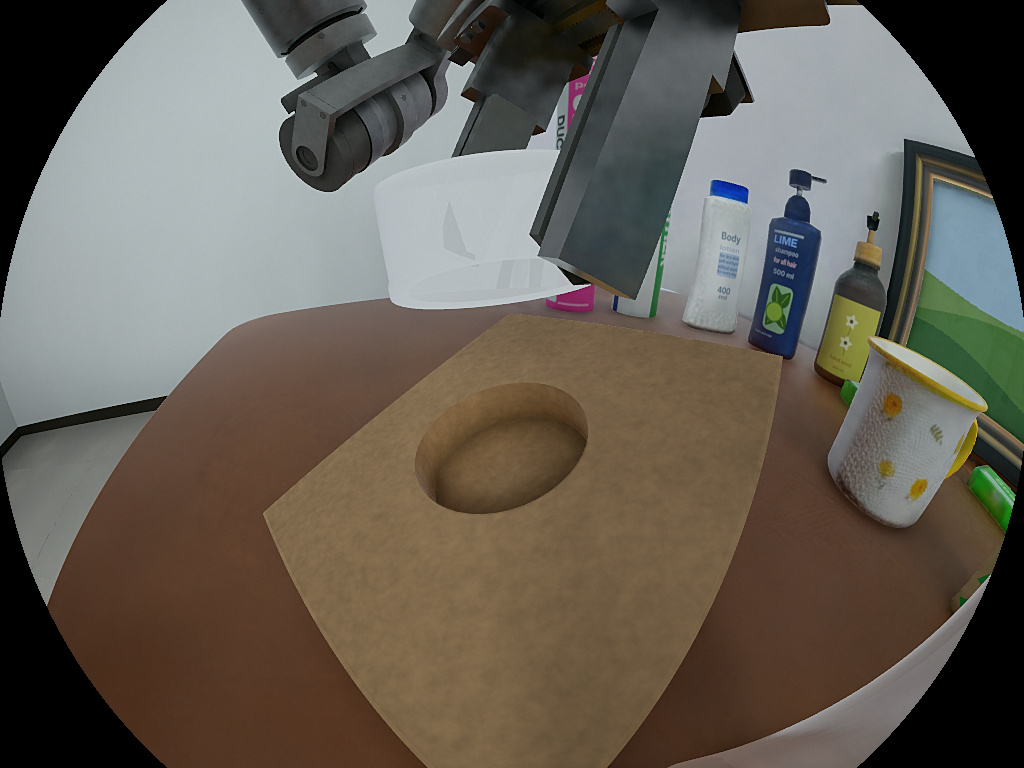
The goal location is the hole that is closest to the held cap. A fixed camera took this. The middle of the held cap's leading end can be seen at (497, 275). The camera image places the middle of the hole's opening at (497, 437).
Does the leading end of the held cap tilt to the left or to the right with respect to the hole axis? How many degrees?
left, 10°
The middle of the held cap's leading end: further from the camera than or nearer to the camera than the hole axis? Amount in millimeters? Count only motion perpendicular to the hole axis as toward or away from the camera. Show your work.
Leading end at (497, 275), hole at (497, 437)
Gap along the axis ≈ 34.1 mm
Pushed straight in, it lands at (538, 412)
Its miss has a component of 10.2 px further from the camera
Scale that way ≈ 2.81 px/mm
Offset = 10.2 / 2.81 = 3.6 mm
So: further, 3.6 mm
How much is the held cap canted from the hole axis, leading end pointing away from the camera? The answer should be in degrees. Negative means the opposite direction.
-4
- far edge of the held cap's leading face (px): (485, 260)
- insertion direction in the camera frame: [0.26, 0.79, 0.55]
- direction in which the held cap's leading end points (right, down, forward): [0.11, 0.87, 0.48]
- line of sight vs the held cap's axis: 79°
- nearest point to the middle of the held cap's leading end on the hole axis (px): (442, 300)
